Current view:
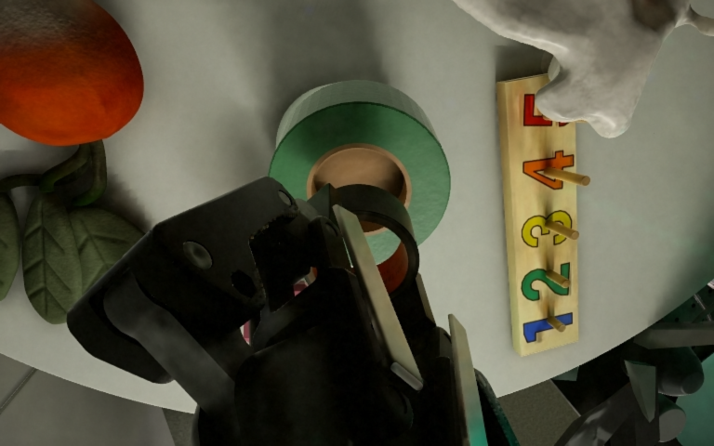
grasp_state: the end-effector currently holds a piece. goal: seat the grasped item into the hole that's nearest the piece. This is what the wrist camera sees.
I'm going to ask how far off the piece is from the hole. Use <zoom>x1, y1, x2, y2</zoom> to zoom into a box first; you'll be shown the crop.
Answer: <zoom>250, 80, 470, 300</zoom>
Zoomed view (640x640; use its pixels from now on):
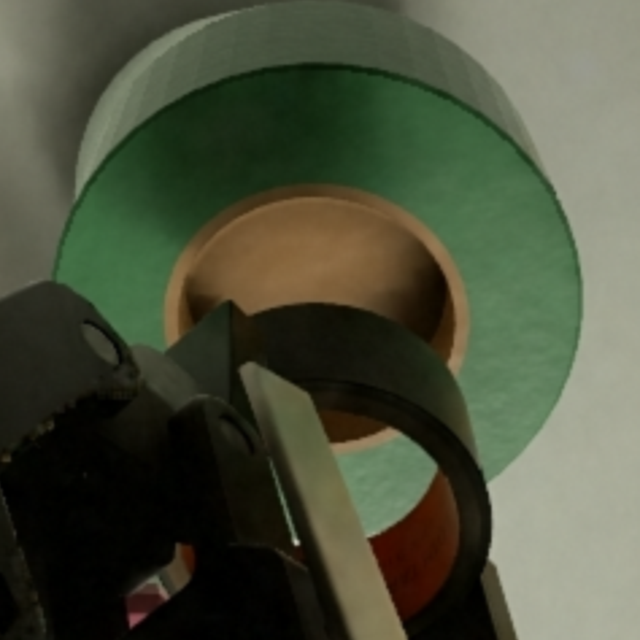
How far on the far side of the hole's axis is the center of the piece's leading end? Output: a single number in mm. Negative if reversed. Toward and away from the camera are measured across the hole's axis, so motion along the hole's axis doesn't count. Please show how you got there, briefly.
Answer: Leading end at (317, 442), hole at (316, 327)
Gap along the axis ≈ 31.7 mm
Pushed straight in, it lands at (315, 343)
Its miss has a component of 15.3 px away from the camera
Scale that way ≈ 5.2 px/mm
Offset = 15.3 / 5.2 = 2.9 mm
Answer: +2.9
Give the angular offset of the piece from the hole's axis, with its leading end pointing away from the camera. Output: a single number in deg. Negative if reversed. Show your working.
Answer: If it were straight, the piece would be seen about 32° from end-on
It's seen about 30° from end-on
Its back end leans 32 - 30 = 2° towards the camera, so its leading end points away from the camera
Answer: +2
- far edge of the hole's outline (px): (319, 446)
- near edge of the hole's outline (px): (314, 195)
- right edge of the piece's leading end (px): (472, 438)
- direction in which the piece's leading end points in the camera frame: [-0.01, -0.48, 0.88]
